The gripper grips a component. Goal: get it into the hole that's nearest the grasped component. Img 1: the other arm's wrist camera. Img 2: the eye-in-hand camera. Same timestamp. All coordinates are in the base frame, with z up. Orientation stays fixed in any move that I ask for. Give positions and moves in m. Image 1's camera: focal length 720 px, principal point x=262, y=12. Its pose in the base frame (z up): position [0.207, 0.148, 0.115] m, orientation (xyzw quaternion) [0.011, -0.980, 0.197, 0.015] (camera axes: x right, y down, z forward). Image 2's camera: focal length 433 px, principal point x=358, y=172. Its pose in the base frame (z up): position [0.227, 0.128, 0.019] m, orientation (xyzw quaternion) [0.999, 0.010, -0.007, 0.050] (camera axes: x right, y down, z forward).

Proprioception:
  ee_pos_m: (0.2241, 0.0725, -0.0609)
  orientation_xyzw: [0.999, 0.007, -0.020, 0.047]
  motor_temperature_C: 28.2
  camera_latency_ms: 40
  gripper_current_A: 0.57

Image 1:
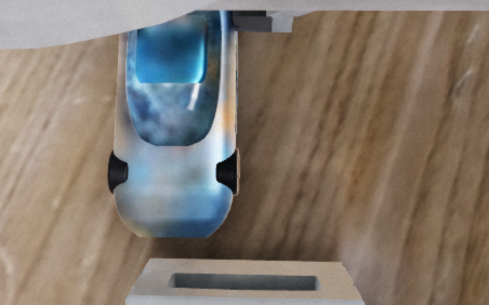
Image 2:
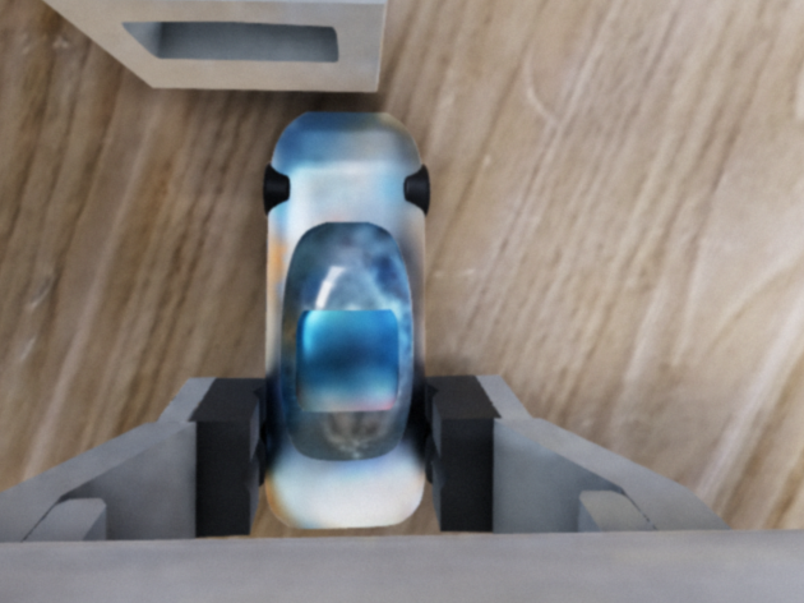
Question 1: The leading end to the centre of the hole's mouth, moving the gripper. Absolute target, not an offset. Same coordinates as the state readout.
(0.2065, 0.0829, -0.0458)

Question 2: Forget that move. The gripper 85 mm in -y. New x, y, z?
(0.2241, -0.0125, -0.0609)
